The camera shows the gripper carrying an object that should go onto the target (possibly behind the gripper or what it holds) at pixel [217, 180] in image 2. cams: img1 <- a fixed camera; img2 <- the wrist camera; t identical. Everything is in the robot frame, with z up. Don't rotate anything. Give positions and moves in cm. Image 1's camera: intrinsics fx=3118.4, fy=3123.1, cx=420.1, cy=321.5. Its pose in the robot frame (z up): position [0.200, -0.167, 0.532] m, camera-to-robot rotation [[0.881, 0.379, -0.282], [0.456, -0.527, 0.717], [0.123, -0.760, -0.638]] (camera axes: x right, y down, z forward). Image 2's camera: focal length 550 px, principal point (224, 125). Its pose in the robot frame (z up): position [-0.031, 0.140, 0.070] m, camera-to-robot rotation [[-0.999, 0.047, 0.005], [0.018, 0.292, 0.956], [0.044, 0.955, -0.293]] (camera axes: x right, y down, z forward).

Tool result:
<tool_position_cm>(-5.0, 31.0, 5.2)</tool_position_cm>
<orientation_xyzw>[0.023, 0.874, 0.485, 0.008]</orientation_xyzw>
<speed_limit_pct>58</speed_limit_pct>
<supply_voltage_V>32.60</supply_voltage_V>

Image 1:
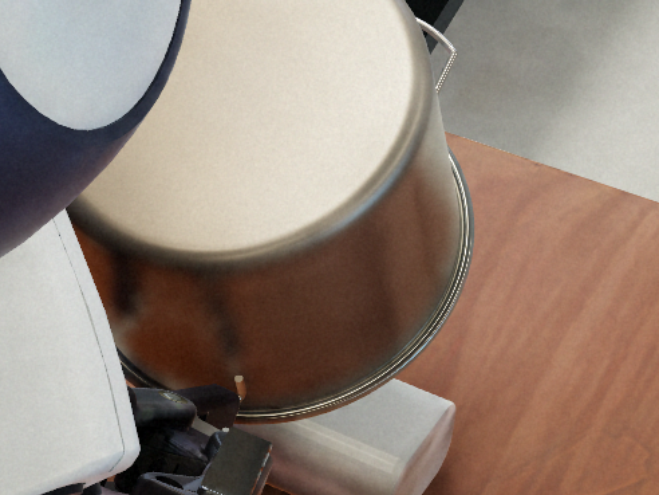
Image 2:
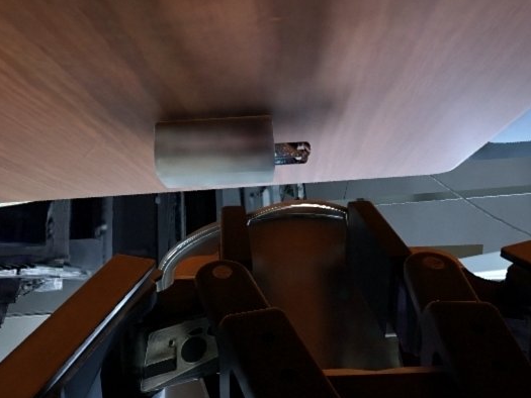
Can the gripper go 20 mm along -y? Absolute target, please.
(-5.0, 29.0, 5.2)
